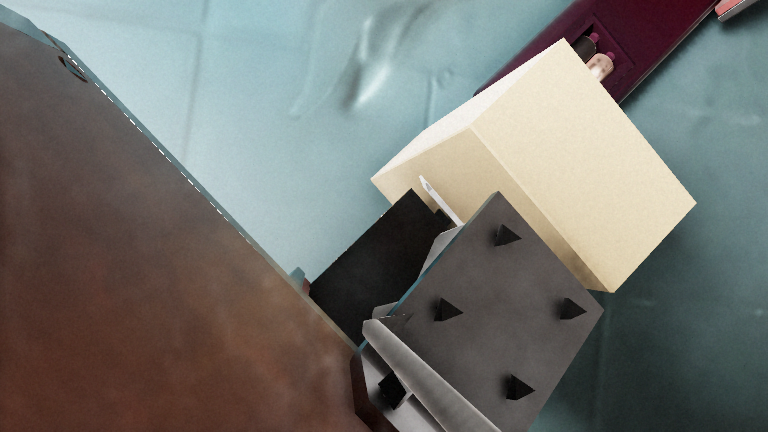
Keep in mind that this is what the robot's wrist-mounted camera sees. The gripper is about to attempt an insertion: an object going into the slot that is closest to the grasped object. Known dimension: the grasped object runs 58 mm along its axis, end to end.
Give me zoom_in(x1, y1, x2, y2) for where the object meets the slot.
zoom_in(320, 120, 550, 350)
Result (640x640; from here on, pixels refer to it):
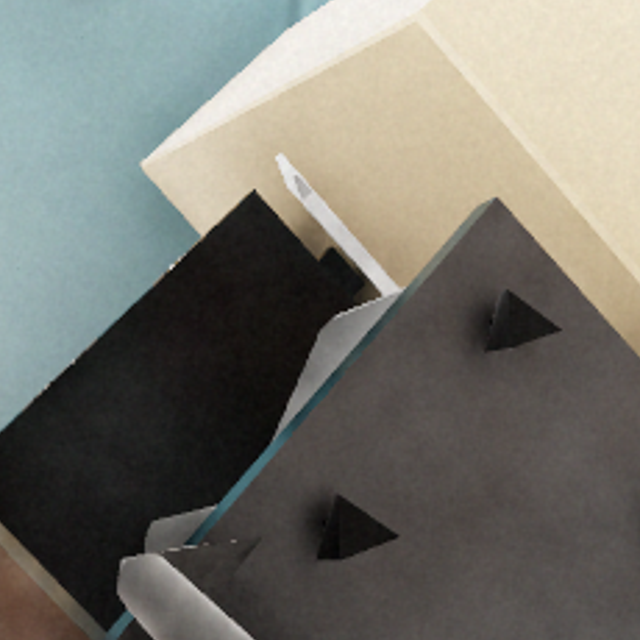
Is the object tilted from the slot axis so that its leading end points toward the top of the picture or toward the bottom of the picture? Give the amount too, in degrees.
1 deg up
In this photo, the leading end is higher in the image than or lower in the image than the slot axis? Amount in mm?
3.3 mm higher
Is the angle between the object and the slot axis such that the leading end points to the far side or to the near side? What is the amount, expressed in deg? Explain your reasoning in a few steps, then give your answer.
If it were straight, the object would be seen about 75° from end-on
It's seen about 71° from end-on
Its tail end leans 75 - 71 = 4° to the near side, so its leading end points to the far side
So: 4 deg to the far side
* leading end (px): [346, 265]
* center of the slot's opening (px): [376, 275]
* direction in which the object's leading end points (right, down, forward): [0.70, -0.67, 0.25]
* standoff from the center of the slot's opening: 1.3 mm
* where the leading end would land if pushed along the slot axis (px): [354, 258]
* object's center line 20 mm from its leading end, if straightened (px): [225, 382]
